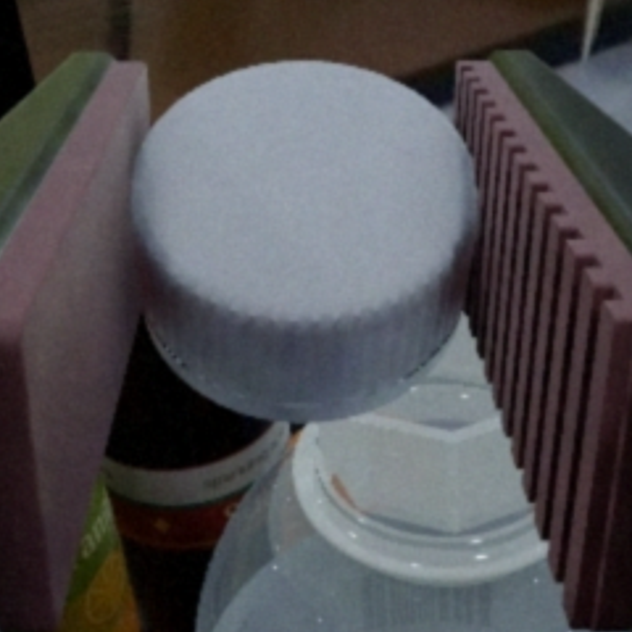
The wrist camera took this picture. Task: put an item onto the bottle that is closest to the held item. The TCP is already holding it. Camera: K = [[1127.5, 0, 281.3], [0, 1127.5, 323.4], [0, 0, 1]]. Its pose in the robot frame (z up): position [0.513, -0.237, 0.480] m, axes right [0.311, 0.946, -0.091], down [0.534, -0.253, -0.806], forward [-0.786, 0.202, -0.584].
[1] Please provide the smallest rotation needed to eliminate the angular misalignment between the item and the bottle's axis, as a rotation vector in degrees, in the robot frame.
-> [-2, -20, 0]

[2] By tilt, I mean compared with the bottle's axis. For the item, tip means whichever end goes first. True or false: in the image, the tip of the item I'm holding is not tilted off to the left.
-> False

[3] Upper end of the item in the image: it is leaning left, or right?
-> right

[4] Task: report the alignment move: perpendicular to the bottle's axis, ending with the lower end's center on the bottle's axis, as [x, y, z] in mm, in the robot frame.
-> [6.0, 11.6, 0.0]

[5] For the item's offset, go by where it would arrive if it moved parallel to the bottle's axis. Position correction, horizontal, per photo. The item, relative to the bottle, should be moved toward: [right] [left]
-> Right

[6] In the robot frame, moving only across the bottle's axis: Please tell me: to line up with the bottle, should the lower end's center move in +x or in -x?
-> +x

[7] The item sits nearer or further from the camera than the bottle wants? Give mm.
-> Further, 1.6 mm.

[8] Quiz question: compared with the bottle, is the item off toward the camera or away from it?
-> Away from it

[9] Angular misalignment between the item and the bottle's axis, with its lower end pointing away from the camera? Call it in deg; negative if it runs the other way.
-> +19
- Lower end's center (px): x=302, y=283
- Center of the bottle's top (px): x=441, y=355
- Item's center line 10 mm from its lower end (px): x=303, y=215
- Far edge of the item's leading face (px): x=305, y=164
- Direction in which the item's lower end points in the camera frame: [0.01, 0.57, 0.82]
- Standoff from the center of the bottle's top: 8.1 mm
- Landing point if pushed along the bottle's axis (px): x=308, y=351
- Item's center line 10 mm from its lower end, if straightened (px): x=293, y=191
